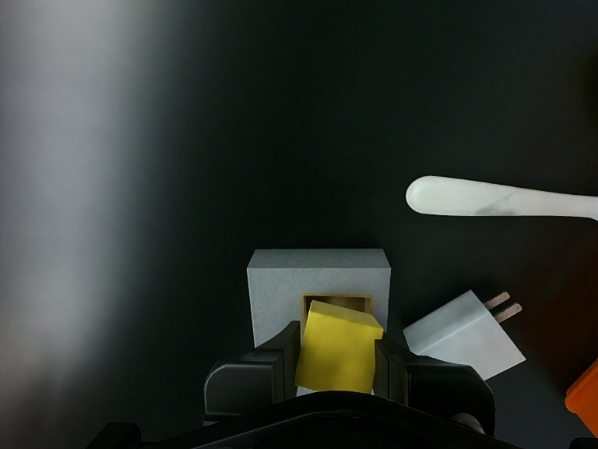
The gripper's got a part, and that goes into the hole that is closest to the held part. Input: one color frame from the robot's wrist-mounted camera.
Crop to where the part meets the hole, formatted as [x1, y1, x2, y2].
[240, 270, 410, 440]
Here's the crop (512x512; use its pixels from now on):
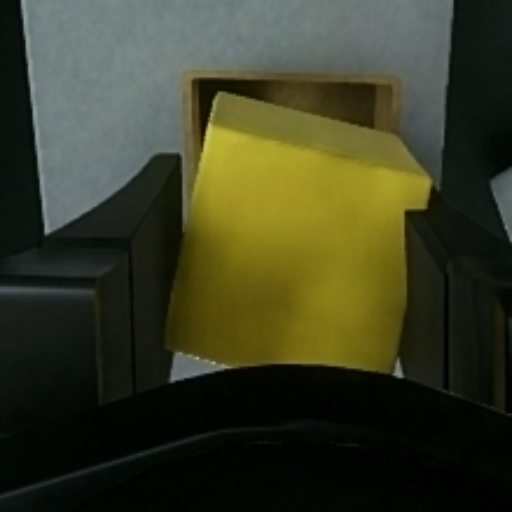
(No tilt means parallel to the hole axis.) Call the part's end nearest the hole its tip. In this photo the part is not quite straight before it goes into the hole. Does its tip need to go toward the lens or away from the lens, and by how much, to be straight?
Toward the lens, 25°
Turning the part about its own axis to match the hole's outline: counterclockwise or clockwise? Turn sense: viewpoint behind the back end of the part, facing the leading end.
counterclockwise
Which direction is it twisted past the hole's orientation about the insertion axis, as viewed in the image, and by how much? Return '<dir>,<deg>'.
clockwise,12
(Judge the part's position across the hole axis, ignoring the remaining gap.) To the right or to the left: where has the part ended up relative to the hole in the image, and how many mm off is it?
To the left, 0.9 mm
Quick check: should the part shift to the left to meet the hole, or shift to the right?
It should shift to the right.
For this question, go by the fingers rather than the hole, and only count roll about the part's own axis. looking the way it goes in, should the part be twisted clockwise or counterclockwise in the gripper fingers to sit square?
counterclockwise
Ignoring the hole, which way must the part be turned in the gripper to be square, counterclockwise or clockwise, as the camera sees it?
It must be turned counterclockwise in the gripper.
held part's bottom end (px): (288, 205)
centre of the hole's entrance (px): (290, 165)
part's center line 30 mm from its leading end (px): (295, 259)
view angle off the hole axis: 38 deg
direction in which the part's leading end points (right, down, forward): [0.08, 0.08, 0.99]
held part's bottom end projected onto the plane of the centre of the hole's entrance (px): (286, 165)
